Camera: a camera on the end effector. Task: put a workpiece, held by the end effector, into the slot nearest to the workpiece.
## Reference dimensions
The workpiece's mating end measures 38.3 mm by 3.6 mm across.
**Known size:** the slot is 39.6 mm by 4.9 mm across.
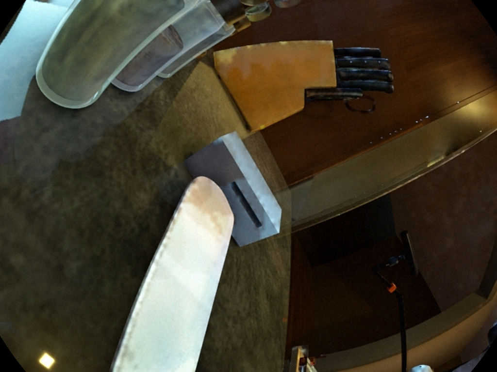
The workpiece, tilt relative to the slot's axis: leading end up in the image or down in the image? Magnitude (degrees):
Up, 6°
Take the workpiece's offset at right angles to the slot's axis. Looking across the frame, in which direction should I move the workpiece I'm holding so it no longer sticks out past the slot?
To the right.
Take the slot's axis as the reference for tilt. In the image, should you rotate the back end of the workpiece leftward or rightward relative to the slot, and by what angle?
Leftward, 7°
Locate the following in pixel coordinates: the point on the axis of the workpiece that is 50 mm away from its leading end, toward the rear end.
(198, 242)
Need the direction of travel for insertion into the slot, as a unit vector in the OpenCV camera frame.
[0.19, -0.36, 0.91]
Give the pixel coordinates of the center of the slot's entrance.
(246, 205)
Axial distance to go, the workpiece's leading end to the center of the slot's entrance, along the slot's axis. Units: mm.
11.3 mm
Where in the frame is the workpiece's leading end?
(219, 190)
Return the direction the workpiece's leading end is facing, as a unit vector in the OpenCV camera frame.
[0.07, -0.46, 0.89]
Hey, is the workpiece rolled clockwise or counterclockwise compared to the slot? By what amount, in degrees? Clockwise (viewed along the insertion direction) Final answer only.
Clockwise, 1°
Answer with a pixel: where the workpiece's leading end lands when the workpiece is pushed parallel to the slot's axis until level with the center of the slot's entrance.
(224, 184)
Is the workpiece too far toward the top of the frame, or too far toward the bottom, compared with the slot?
Too far toward the top
